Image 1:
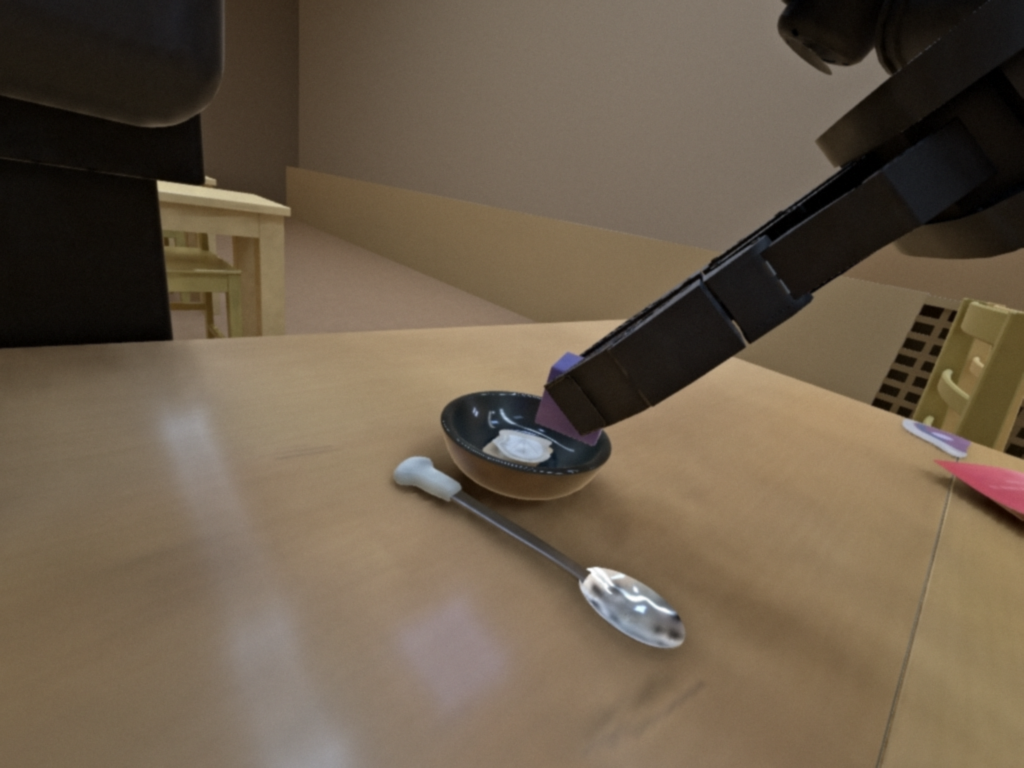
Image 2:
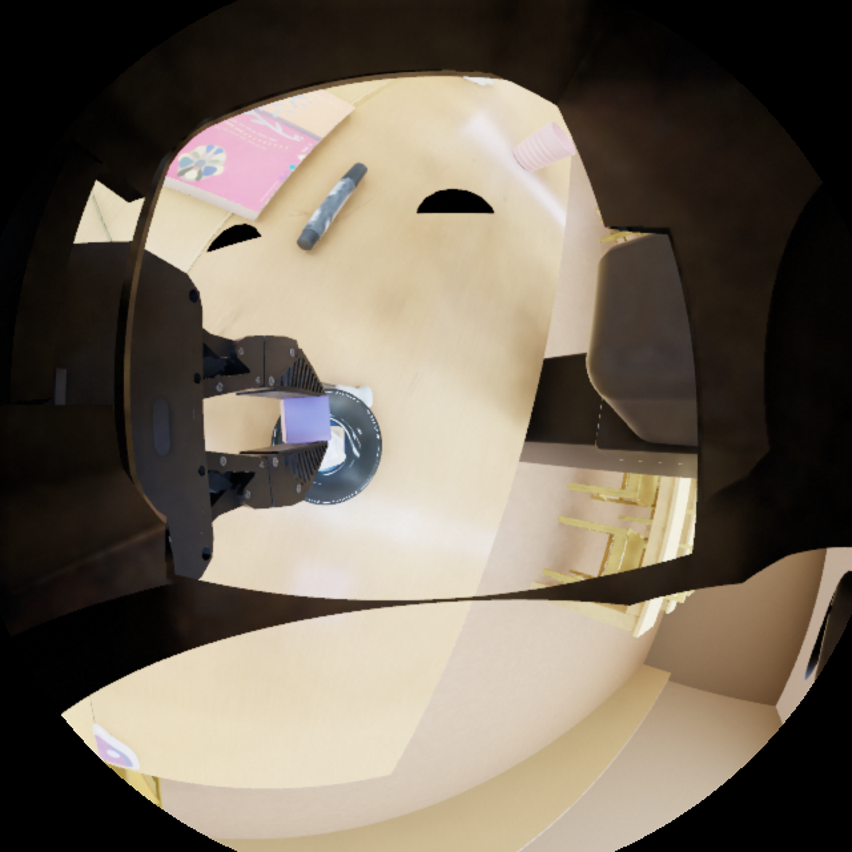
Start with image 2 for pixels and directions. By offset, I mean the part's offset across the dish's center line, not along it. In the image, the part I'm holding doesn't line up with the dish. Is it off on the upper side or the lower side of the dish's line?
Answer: upper
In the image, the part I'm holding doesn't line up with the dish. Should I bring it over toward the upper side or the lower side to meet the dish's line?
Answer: lower
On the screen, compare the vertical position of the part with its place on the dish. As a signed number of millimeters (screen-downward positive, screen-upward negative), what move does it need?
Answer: +17.6 mm
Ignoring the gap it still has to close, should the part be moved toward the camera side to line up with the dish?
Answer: No
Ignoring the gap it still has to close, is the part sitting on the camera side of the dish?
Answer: Yes
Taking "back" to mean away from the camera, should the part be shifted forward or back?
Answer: back
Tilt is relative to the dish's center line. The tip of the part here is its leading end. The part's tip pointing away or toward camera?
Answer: away
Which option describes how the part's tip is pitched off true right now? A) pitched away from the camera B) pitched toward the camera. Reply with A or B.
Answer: A
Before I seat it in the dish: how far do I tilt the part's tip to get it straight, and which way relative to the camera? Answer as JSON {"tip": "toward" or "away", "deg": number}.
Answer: {"tip": "toward", "deg": 4}
